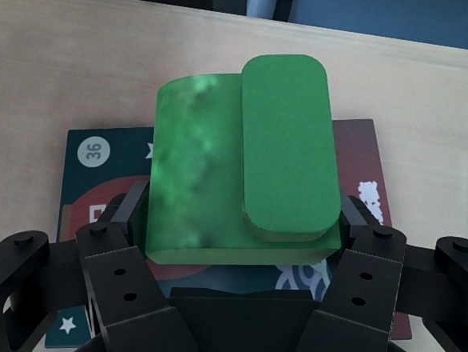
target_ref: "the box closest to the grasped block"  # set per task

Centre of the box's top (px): (221, 223)
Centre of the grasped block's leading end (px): (234, 188)
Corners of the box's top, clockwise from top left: (65, 128), (374, 115), (414, 340), (42, 349)
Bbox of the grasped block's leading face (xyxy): [155, 121, 316, 265]
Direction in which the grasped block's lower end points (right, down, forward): [0.04, 0.37, 0.93]
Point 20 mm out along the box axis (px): (220, 214)
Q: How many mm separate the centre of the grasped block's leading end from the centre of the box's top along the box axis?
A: Hard to tell from nearly end-on: about 0 to 15 mm. A look from the side would help.
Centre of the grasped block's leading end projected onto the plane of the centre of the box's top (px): (234, 195)
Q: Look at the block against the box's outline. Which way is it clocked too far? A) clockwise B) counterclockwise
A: A
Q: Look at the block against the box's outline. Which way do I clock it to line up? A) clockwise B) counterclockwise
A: B
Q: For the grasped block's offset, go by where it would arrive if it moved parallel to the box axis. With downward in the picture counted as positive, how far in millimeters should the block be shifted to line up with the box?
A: +12.6 mm
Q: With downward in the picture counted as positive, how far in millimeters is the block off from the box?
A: -12.6 mm
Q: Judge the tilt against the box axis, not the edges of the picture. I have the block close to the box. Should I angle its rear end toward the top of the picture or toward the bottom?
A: Bottom
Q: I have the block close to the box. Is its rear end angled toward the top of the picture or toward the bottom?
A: Top
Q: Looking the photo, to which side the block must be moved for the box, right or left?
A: Left
